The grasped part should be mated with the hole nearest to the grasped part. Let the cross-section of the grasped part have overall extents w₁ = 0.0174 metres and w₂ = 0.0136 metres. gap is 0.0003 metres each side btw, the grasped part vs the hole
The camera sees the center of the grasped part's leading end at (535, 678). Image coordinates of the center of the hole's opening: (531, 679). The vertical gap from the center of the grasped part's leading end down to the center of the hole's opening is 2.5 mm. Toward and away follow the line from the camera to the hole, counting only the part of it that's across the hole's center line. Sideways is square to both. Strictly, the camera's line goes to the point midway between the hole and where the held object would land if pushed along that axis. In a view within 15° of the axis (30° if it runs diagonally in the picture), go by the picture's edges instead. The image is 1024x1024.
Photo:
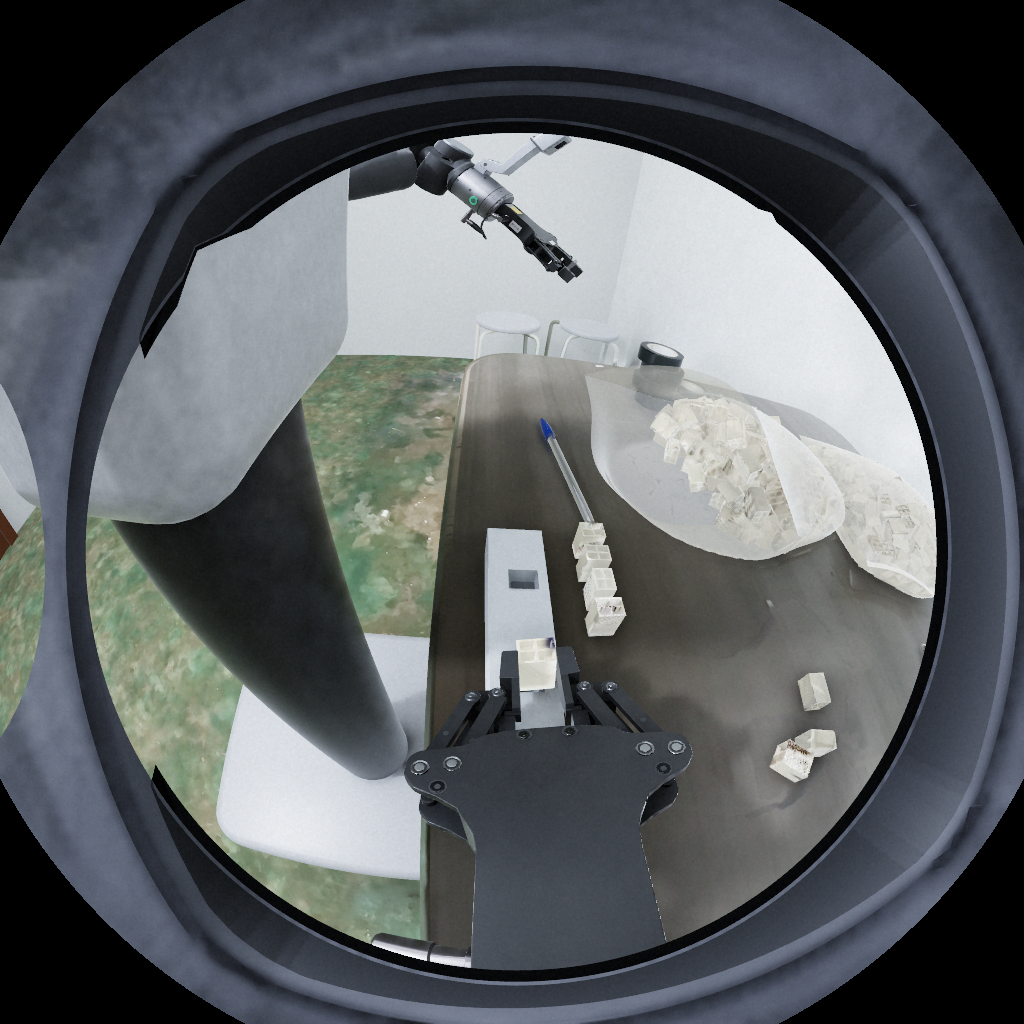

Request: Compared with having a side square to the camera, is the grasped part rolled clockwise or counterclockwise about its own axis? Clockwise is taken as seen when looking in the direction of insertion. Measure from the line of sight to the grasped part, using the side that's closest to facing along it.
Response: Counterclockwise

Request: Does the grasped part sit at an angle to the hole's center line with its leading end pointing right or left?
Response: Right

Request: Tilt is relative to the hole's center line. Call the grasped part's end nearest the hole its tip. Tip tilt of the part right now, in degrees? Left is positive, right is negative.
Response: -11°

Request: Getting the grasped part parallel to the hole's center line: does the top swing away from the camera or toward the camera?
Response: Toward

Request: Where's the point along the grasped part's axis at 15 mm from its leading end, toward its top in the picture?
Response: (536, 661)

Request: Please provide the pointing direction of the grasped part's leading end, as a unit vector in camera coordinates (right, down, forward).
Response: [0.02, 0.84, 0.55]

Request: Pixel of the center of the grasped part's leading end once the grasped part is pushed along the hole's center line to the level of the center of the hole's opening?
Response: (534, 680)
